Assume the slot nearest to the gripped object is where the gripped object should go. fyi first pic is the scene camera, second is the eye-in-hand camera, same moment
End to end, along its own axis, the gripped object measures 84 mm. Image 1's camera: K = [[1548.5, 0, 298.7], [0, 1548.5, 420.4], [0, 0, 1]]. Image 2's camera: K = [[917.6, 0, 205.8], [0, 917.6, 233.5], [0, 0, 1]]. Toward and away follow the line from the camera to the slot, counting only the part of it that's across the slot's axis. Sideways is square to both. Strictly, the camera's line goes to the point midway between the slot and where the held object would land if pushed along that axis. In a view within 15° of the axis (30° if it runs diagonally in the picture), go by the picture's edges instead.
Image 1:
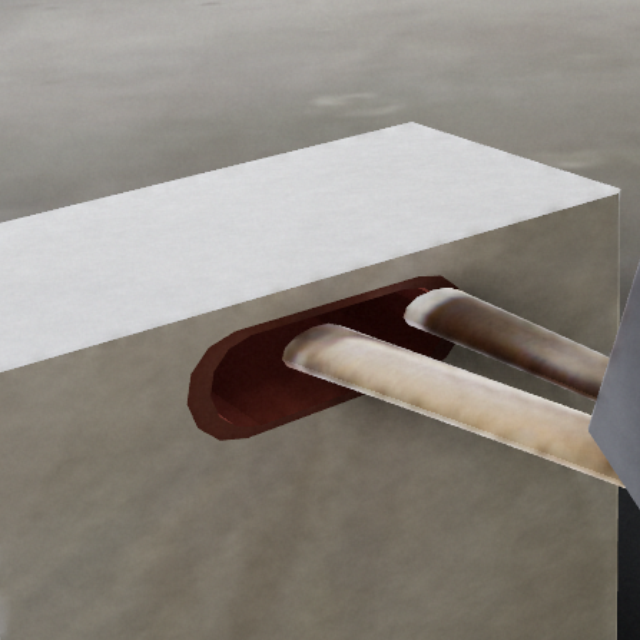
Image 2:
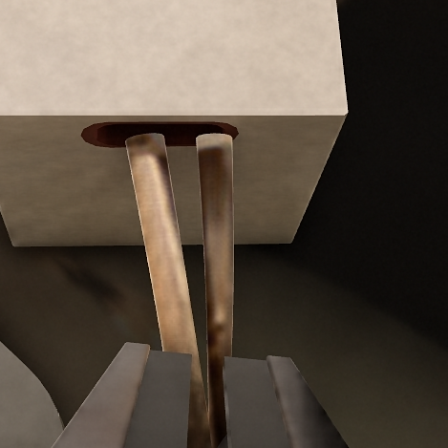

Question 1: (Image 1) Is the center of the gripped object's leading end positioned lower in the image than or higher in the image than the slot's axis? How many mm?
4.6 mm higher
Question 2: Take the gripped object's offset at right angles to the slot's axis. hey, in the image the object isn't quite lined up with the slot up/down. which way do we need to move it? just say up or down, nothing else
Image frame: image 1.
down
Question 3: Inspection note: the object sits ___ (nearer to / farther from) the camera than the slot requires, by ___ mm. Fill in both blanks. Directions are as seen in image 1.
Farther from, 1.0 mm
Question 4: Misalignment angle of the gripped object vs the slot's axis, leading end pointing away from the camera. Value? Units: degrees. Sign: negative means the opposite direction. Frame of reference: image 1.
-1.5
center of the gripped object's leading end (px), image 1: [369, 325]
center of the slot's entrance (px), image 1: [332, 356]
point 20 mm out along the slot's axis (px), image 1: [448, 423]
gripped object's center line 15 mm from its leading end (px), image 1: [466, 363]
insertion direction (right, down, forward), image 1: [-0.51, -0.34, 0.79]
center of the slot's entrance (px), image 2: [160, 135]
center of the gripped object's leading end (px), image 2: [178, 135]
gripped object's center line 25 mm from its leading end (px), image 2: [190, 246]
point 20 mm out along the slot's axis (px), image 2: [162, 223]
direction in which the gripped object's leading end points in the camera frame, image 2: [-0.10, -0.91, 0.40]
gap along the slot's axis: 1.6 mm
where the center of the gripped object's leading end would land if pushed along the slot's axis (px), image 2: [178, 128]
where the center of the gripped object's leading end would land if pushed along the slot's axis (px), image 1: [361, 321]
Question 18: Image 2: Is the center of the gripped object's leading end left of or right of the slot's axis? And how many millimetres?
3.8 mm right
